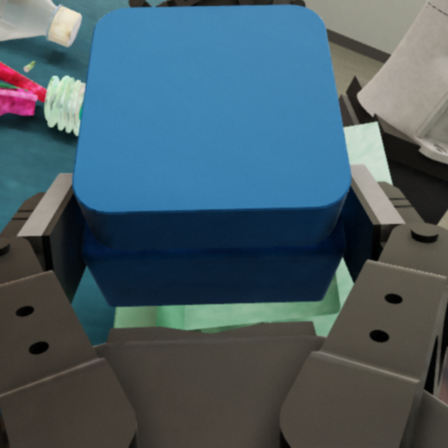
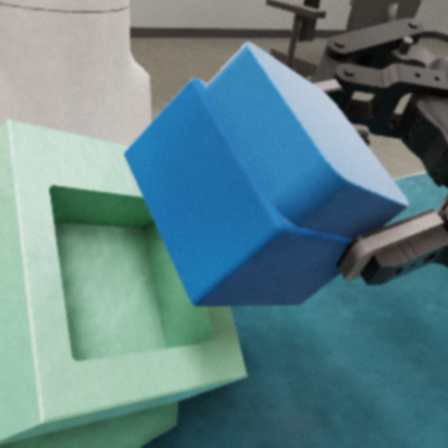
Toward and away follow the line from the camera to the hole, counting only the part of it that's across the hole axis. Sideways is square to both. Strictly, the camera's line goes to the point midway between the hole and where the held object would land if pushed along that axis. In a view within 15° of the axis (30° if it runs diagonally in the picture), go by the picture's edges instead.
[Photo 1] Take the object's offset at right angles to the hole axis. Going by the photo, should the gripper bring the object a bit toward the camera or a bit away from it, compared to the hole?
A bit away from the camera, 8 mm.

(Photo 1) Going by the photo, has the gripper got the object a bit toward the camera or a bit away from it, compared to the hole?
A bit toward the camera, 8 mm.

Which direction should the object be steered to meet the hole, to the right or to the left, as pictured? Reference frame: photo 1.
It should be steered to the right.

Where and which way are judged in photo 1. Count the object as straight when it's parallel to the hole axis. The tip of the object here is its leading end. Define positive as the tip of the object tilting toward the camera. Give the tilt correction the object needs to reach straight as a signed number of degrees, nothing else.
11

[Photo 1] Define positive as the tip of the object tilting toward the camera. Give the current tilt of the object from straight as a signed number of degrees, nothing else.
-11

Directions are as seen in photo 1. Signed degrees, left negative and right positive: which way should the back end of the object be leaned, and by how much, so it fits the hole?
-11°

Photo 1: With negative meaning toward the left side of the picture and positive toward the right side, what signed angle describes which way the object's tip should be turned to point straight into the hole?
+11°
